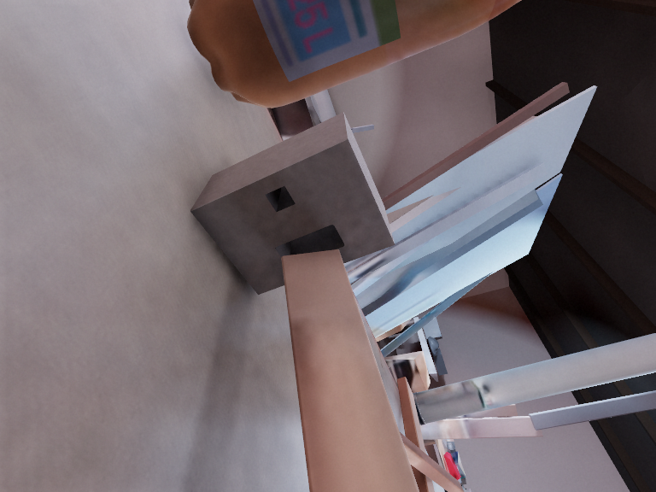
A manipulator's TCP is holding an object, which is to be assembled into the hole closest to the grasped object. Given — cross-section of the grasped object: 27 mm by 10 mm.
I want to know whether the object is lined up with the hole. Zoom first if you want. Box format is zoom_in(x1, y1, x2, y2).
zoom_in(170, 160, 460, 450)
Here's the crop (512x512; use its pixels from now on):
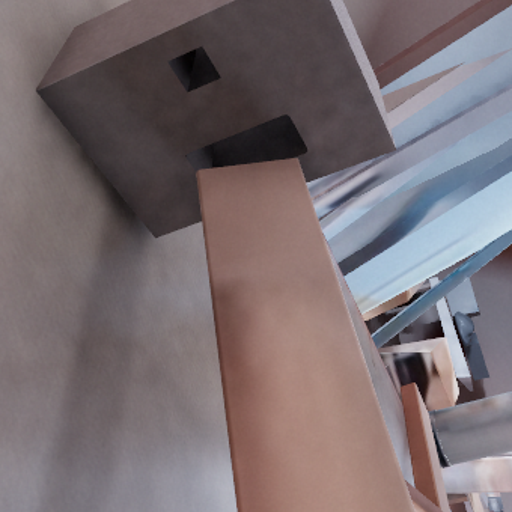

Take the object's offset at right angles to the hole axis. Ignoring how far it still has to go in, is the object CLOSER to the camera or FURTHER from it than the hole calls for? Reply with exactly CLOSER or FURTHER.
FURTHER

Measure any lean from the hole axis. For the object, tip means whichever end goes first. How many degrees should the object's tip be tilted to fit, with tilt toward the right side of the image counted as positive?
10°

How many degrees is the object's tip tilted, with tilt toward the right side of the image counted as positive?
-10°

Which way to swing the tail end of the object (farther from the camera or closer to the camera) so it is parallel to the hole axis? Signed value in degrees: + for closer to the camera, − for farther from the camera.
1

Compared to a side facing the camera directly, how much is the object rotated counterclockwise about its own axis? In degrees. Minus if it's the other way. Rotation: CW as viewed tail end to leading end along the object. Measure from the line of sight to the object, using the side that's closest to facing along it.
-7

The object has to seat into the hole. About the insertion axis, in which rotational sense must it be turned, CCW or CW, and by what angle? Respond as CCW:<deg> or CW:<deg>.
CCW:24
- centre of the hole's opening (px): [246, 153]
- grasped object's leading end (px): [248, 178]
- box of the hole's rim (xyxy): [184, 113, 309, 190]
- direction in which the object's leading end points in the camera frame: [-0.18, -0.60, 0.78]
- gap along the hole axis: 4 mm
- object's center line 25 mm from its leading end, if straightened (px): [245, 245]
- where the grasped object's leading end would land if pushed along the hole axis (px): [249, 168]
